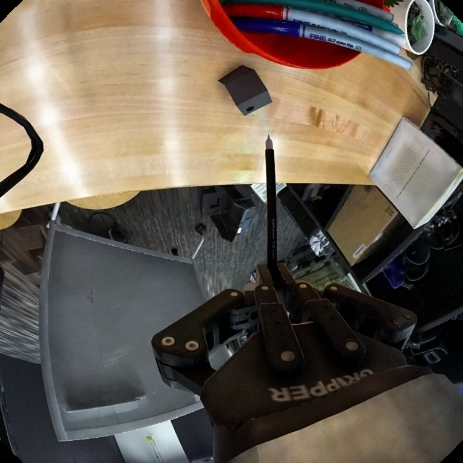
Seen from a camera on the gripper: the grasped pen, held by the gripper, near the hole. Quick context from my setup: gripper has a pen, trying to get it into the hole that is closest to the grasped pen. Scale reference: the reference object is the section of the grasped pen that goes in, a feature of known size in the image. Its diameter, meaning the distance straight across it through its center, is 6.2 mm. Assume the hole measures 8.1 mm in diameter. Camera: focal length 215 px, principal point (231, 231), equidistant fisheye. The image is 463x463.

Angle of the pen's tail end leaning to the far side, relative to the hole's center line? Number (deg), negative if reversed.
-11
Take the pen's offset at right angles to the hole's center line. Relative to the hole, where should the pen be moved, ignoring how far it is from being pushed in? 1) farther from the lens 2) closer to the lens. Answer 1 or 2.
1
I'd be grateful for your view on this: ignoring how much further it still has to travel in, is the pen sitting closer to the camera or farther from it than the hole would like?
closer
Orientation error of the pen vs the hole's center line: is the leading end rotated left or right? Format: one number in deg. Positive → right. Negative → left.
+20
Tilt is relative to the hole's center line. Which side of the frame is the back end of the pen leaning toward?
Left
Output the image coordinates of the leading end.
(268, 134)
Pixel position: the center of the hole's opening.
(250, 108)
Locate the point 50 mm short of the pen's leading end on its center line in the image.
(271, 192)
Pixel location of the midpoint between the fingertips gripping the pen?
(270, 273)
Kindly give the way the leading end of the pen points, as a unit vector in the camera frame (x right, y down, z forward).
[0.00, -1.00, 0.05]
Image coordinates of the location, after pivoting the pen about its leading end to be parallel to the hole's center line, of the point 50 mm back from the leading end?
(294, 188)
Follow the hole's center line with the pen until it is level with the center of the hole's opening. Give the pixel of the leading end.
(252, 105)
